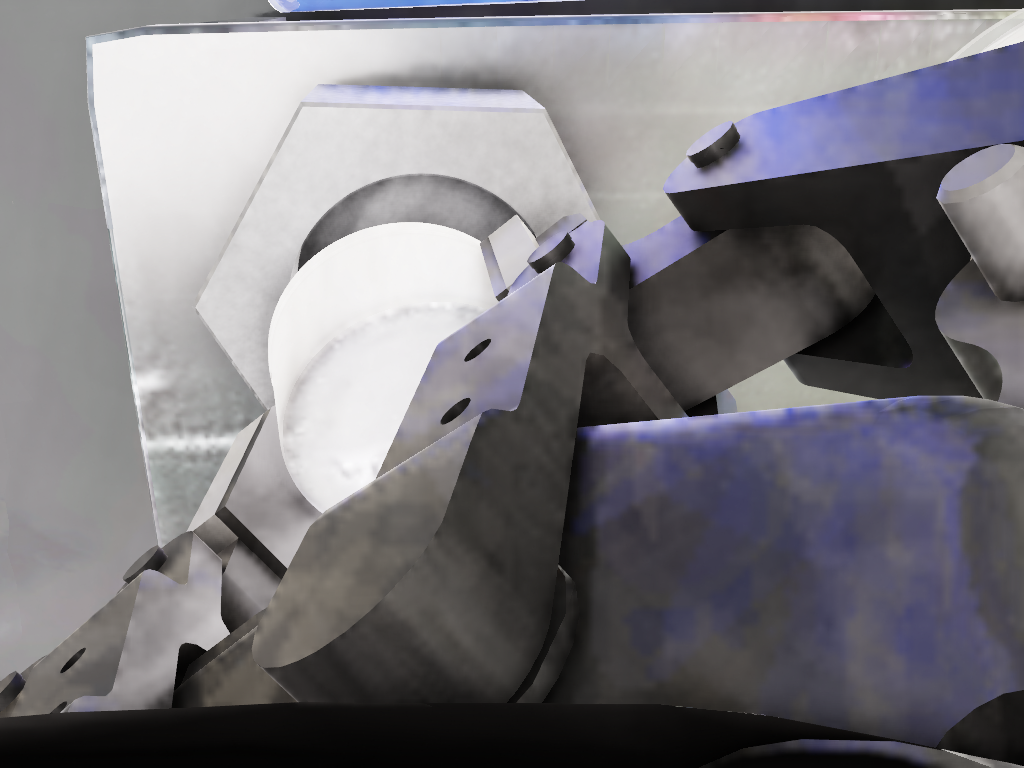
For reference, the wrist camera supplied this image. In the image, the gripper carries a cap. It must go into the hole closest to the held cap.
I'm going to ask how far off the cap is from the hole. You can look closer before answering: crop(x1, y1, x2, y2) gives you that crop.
crop(200, 10, 730, 540)
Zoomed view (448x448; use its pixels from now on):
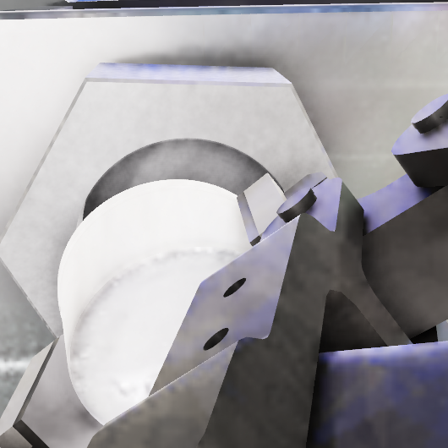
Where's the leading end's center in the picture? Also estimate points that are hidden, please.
(172, 284)
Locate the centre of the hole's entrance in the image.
(189, 252)
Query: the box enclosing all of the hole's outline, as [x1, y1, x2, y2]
[74, 138, 300, 355]
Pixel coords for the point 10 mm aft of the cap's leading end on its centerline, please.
(180, 312)
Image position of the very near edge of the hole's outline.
(186, 138)
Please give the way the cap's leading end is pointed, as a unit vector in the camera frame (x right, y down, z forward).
[-0.23, -0.52, 0.82]
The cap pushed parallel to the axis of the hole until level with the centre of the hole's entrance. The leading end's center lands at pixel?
(172, 275)
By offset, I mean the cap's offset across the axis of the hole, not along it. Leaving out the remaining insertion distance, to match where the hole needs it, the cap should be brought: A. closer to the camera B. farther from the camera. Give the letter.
A
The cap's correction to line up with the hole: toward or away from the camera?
Toward
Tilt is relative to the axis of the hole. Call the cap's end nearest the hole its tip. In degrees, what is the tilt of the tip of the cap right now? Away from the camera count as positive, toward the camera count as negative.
-10.2°
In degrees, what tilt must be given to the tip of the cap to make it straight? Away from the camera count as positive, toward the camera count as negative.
+10.2°
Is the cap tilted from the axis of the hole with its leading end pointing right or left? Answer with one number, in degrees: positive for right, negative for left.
-7.7
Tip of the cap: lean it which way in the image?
Right
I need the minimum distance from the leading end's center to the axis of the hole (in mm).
5.4 mm
